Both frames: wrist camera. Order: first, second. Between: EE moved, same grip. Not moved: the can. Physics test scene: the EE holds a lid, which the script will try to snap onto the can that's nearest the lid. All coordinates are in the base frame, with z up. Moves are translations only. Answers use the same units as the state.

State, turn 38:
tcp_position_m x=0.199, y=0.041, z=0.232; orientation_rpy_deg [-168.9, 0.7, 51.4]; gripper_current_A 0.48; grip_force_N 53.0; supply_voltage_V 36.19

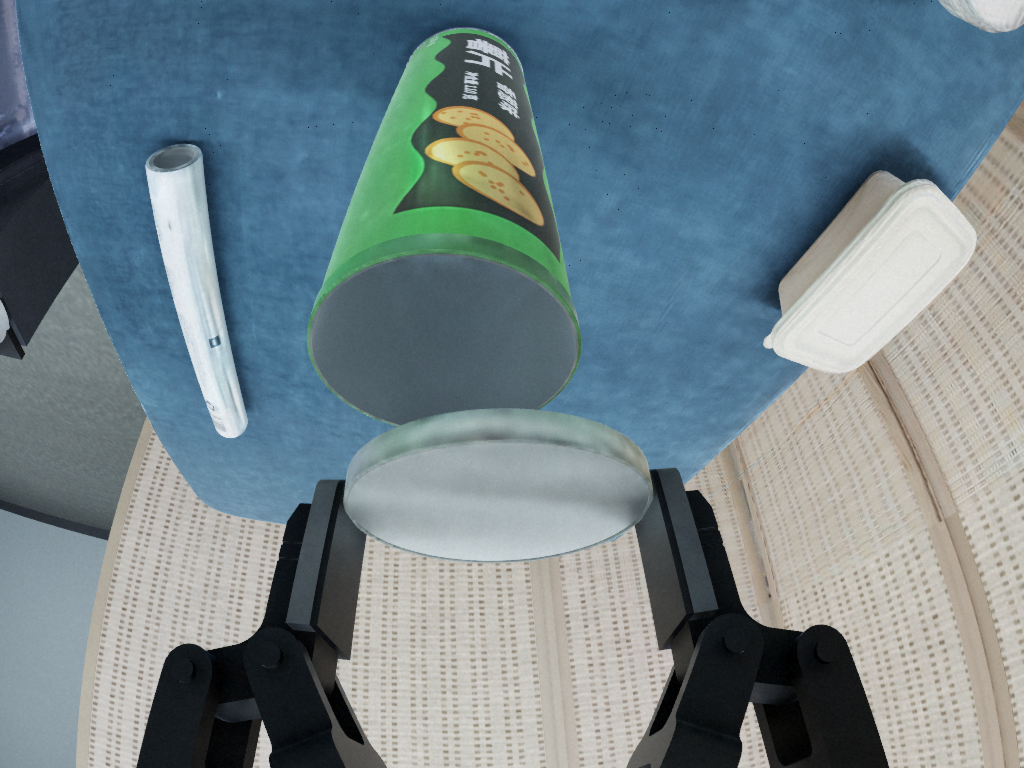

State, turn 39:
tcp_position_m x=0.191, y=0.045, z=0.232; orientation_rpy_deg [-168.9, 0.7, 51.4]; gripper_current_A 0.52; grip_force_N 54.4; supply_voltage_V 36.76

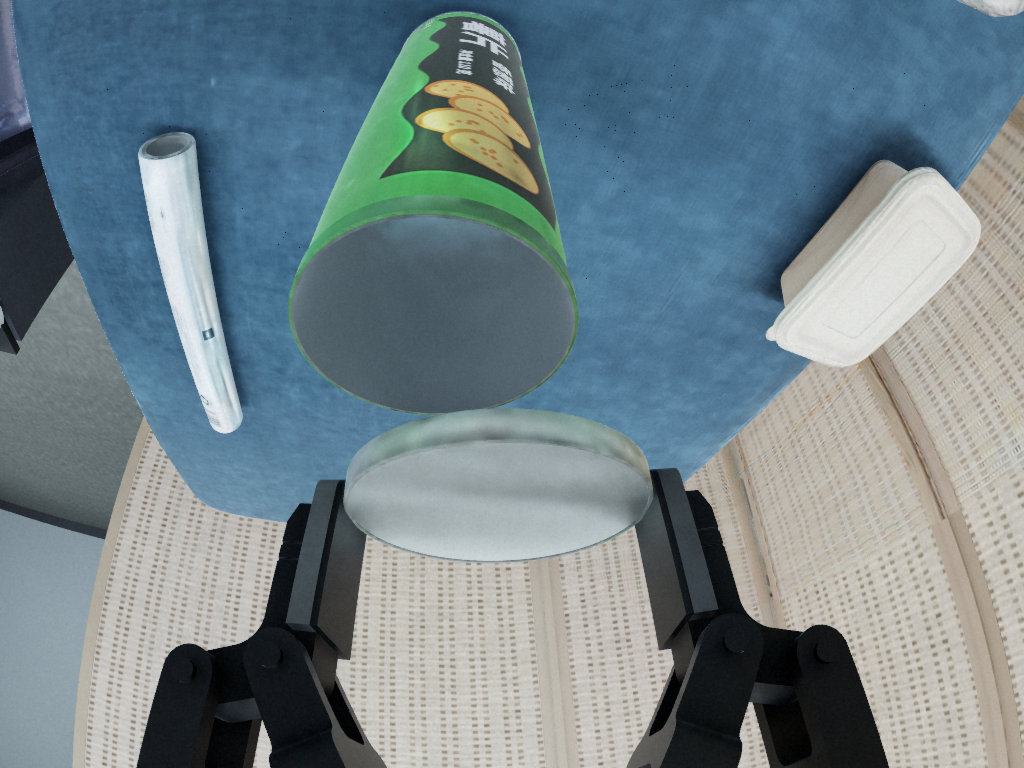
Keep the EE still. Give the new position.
x=0.191, y=0.045, z=0.232
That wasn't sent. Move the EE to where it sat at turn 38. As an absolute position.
x=0.199, y=0.041, z=0.232
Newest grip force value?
54.4 N
